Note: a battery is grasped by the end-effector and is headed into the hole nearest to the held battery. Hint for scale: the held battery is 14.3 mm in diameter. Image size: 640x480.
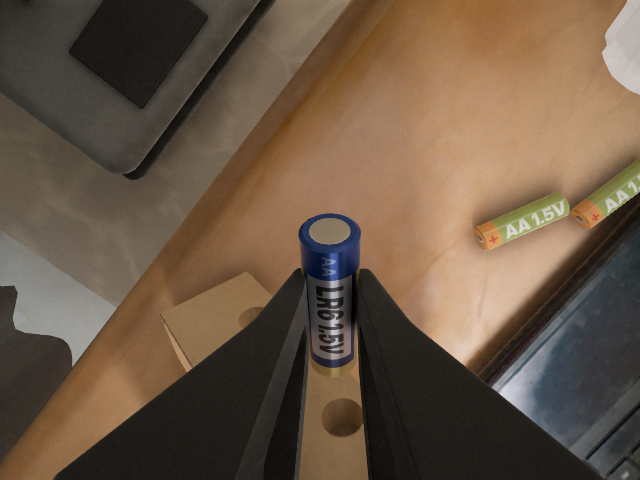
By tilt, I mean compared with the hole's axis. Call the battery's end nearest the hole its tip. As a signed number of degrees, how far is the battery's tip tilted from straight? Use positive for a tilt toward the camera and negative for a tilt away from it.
-7°

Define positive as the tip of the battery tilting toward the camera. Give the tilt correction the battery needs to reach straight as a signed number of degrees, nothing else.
7

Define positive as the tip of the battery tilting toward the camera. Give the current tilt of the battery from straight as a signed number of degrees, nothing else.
-7

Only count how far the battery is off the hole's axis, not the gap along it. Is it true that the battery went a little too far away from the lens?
No

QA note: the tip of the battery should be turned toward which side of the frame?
Right
